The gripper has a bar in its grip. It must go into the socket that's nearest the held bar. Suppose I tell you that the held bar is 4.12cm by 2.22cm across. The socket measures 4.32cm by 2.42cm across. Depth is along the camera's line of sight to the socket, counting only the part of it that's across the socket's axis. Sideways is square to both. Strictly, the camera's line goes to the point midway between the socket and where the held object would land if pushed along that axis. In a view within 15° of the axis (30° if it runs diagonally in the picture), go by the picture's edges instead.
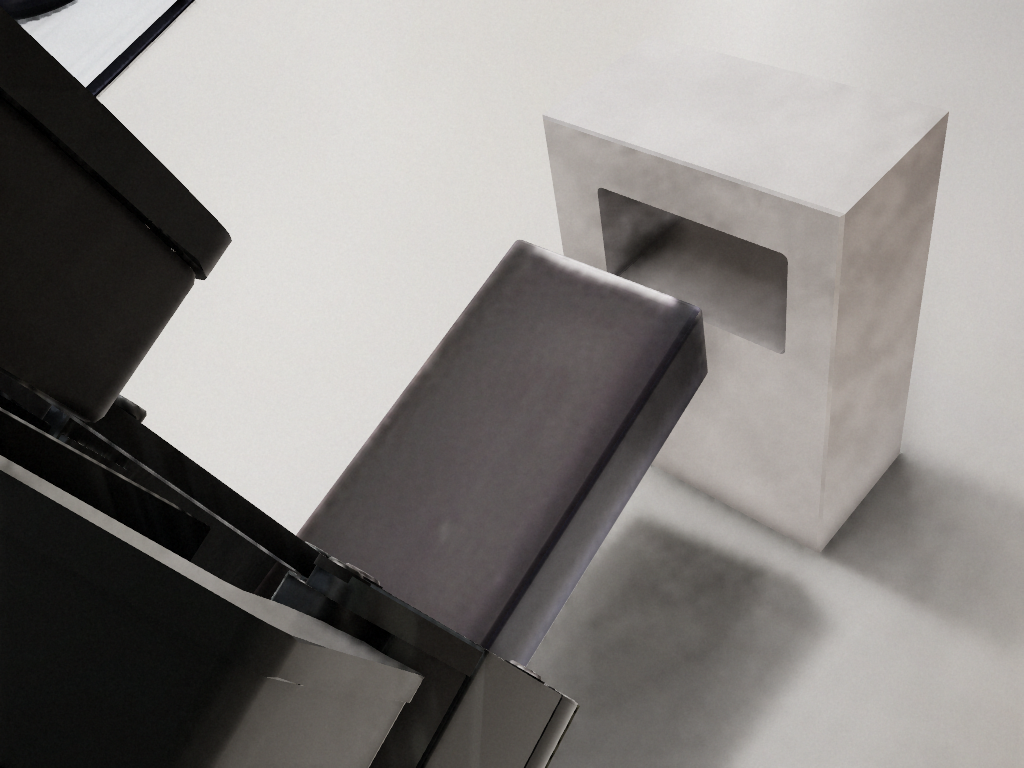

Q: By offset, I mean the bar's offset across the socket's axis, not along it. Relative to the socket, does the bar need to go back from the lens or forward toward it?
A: Forward toward the lens, 9 mm.

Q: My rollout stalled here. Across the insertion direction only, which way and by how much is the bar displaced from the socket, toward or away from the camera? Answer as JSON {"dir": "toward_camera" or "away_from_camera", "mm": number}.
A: {"dir": "away_from_camera", "mm": 9}

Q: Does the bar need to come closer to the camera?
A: Yes.

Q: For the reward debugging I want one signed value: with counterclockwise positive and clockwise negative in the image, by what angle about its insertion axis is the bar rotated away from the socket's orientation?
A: -6°

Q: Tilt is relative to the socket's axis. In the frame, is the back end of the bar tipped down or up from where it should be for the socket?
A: down

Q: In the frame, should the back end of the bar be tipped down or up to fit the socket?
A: up

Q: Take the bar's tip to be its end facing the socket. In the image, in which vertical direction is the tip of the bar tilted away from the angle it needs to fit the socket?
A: Up

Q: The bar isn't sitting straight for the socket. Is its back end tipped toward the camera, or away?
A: Away
